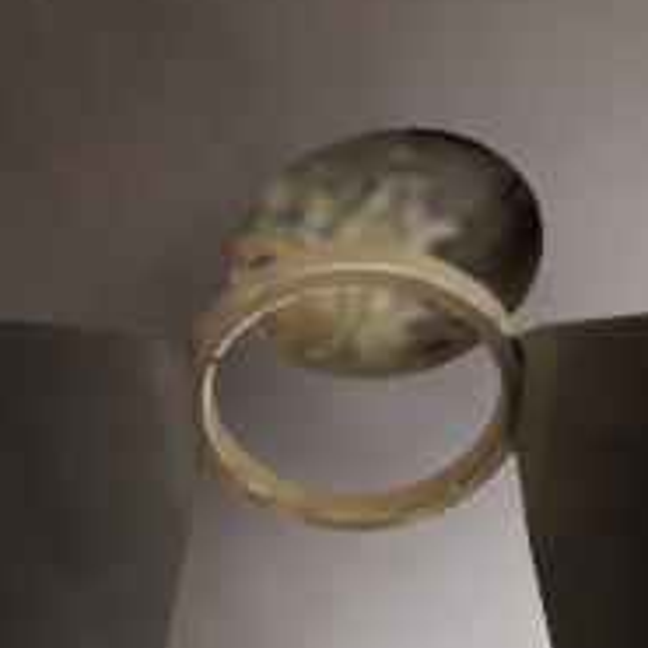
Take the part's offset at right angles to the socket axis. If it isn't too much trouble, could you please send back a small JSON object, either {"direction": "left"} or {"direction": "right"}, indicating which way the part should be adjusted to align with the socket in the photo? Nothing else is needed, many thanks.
{"direction": "right"}
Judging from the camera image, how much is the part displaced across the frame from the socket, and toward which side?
6 mm toward the left
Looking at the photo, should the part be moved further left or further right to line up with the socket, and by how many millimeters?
Further right, 6 mm
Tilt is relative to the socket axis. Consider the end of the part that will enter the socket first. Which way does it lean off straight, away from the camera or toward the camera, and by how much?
Away from the camera, 7°
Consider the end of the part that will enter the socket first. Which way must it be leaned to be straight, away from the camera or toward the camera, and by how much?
Toward the camera, 7°
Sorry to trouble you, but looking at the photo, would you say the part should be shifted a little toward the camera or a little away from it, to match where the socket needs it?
toward
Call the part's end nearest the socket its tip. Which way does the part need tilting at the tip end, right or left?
Left
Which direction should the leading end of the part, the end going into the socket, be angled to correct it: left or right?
left
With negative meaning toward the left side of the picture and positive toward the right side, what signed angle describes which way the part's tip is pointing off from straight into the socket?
+7°
